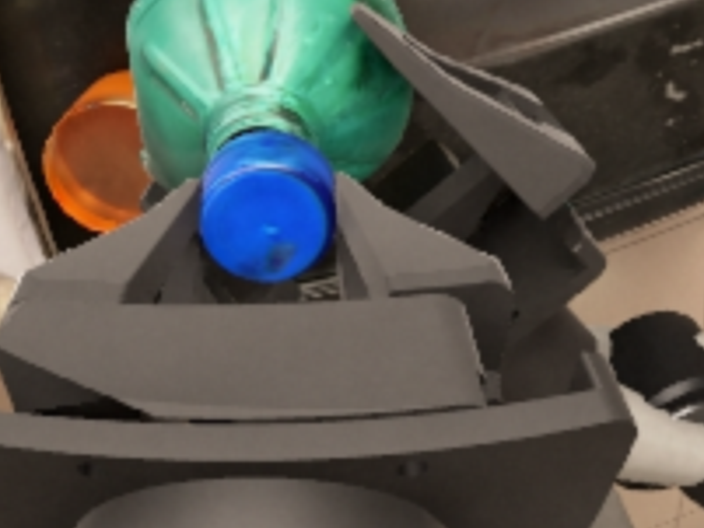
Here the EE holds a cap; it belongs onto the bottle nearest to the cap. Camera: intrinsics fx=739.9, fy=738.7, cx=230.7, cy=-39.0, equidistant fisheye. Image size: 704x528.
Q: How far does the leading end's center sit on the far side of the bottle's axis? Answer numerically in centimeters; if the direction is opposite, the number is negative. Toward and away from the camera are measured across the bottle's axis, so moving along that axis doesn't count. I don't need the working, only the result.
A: 0.43

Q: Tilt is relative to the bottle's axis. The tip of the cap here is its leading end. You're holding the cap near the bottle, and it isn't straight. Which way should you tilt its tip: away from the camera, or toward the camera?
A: toward

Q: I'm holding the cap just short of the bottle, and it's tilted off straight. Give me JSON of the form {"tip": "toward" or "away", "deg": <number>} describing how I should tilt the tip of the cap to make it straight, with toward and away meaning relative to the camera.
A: {"tip": "toward", "deg": 5}

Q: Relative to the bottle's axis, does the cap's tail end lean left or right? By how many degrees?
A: left, 1°

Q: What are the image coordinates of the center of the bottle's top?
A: [261, 171]

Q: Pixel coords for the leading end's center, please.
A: [268, 191]

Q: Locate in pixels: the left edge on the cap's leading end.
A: [201, 190]

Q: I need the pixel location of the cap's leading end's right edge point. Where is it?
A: [336, 191]

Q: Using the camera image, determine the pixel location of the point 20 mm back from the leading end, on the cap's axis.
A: [267, 226]

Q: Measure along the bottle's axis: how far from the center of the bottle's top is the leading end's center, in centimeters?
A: 0.31 cm

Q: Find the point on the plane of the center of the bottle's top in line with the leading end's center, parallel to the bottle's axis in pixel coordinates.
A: [268, 186]
